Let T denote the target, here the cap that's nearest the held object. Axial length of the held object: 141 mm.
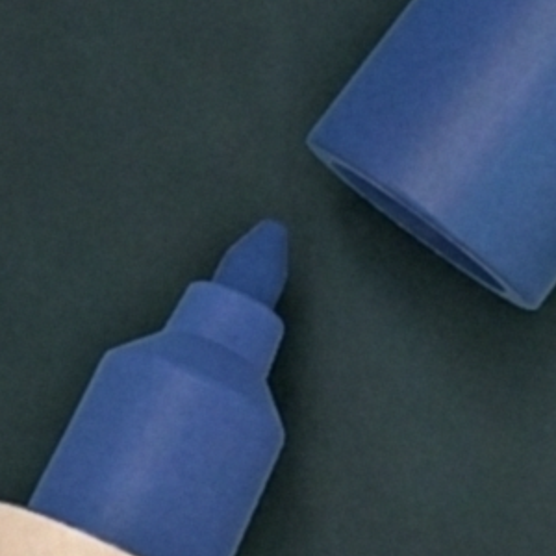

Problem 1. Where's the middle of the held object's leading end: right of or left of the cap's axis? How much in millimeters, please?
Left, 7.7 mm
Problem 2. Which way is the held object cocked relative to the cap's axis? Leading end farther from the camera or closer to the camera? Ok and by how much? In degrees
Farther, 18.1°
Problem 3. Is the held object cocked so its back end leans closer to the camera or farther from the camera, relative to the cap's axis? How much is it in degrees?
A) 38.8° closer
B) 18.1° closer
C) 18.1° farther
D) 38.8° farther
B
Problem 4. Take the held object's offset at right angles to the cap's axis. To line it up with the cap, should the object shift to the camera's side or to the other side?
the camera's side
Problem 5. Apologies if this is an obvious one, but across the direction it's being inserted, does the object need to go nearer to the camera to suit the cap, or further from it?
nearer
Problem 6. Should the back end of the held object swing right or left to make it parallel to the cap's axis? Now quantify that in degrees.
Left, 11.8°
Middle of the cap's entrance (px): (417, 226)
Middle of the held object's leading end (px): (276, 223)
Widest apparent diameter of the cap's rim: 211 px
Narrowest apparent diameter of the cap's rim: 16 px
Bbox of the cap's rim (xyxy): [333, 163, 502, 289]
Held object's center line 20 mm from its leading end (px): (152, 485)
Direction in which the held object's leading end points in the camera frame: [0.42, -0.86, 0.29]
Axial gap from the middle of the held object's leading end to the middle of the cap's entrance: 5.4 mm
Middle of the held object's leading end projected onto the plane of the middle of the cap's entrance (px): (324, 160)
